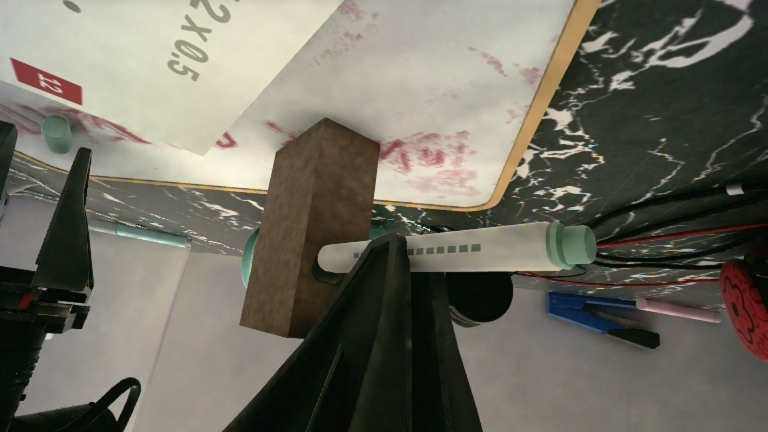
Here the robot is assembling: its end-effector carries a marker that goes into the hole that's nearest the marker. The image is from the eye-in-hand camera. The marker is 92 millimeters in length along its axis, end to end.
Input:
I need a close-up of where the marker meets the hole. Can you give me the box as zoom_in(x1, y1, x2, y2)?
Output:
zoom_in(260, 200, 360, 300)
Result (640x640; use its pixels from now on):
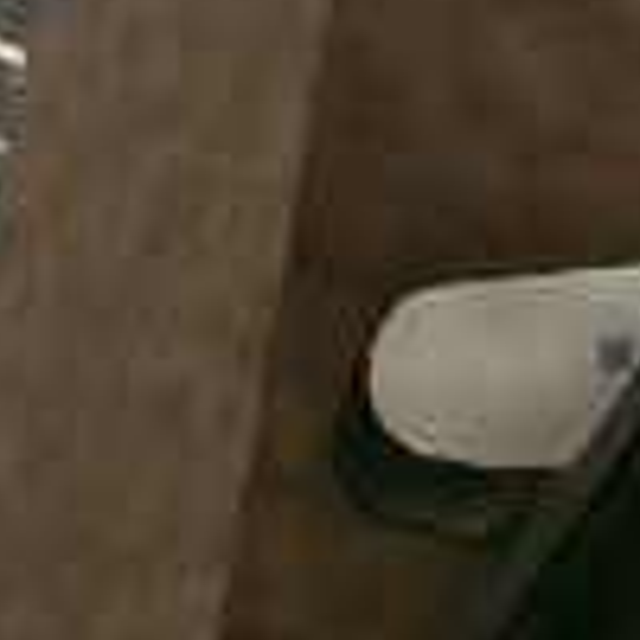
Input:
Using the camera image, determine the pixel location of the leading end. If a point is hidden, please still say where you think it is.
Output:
[451, 378]
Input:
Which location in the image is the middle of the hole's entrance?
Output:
[442, 440]
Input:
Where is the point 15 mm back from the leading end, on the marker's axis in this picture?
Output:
[606, 369]
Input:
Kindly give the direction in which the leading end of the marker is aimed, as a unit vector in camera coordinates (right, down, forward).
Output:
[-0.69, 0.12, 0.71]
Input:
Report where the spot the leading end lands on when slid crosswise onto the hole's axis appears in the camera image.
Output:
[491, 437]
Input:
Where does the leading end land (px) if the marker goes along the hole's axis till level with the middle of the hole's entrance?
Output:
[403, 383]
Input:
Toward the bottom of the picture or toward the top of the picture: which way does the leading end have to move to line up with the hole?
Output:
Down
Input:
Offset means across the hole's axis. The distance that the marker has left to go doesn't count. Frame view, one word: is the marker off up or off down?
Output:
up
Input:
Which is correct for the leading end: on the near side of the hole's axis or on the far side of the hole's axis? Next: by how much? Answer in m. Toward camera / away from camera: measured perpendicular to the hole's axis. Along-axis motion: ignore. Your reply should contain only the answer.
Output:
Near side, 0.0025 m
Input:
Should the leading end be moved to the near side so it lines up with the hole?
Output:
No
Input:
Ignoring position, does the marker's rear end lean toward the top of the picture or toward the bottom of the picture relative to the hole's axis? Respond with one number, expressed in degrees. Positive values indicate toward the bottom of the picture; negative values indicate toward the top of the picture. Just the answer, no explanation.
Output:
2
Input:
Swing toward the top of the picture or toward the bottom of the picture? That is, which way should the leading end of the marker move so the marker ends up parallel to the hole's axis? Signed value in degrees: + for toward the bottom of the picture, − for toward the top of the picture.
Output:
2
